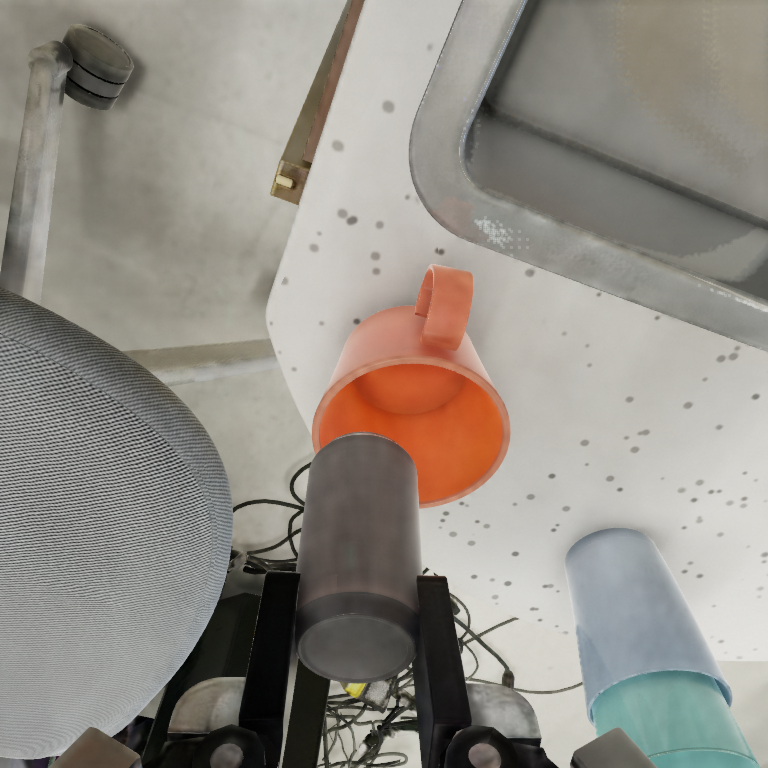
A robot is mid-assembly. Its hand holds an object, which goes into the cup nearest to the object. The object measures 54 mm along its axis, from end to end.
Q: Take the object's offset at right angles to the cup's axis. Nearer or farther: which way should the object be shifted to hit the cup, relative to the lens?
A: Farther
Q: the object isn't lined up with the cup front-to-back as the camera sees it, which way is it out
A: forward, toward the camera
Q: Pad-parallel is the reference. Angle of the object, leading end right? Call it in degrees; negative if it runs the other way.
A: 1.1
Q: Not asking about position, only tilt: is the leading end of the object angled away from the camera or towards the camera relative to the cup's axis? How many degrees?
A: Away, 0.1°
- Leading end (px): (363, 466)
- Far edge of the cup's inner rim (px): (409, 505)
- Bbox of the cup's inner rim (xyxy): [319, 364, 502, 505]
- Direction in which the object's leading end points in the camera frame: [0.00, -0.58, 0.81]
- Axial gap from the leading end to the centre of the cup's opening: 20.8 mm
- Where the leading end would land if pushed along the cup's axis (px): (365, 416)
